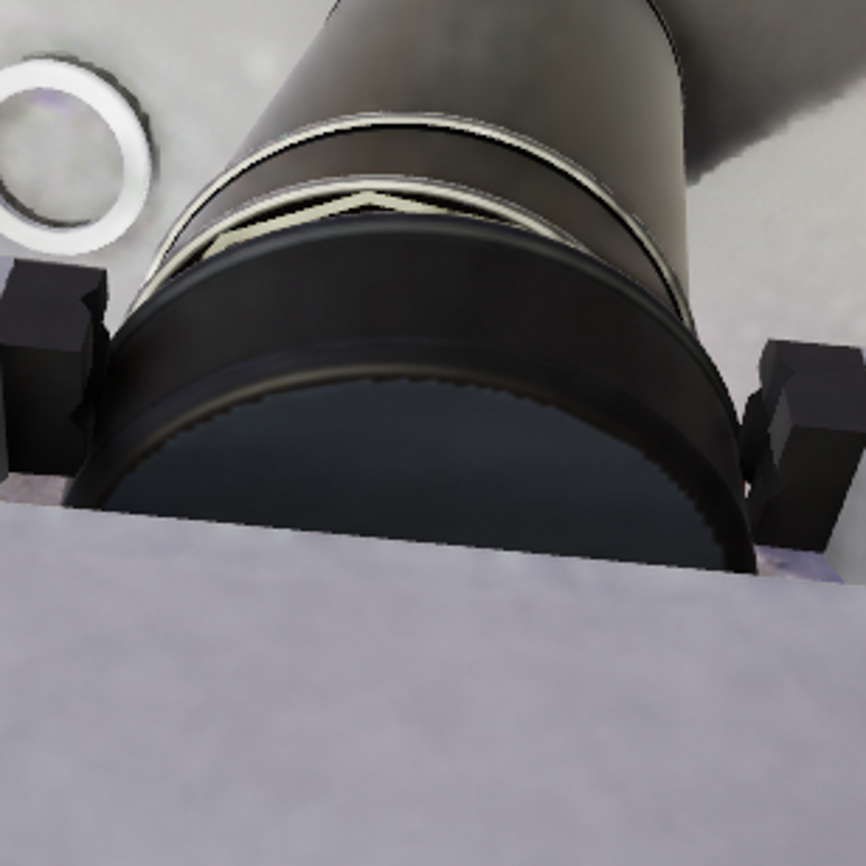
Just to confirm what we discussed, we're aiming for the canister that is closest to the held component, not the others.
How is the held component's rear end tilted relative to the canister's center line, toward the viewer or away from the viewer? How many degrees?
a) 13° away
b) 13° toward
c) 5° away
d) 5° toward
a
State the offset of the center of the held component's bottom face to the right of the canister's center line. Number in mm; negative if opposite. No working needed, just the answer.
2.7
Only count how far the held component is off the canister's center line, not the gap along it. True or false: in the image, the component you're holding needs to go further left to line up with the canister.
True
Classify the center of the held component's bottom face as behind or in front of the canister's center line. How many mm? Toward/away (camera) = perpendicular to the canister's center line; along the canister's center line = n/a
4.8 mm in front
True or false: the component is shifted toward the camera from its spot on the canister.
True
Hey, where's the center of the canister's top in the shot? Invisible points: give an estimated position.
(390, 470)
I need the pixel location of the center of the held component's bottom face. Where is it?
(406, 491)
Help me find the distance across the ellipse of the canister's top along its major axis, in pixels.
608
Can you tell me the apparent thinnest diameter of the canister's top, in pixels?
531
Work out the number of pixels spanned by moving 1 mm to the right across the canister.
7.6
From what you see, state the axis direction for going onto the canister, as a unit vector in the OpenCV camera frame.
[0.13, -0.48, 0.87]
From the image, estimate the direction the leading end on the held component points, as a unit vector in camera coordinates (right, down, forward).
[0.02, -0.69, 0.73]
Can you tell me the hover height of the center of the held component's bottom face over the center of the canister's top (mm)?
12.8
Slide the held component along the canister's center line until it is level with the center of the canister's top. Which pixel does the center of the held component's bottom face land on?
(419, 445)
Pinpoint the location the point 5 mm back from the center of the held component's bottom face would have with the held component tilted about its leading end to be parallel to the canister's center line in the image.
(400, 511)
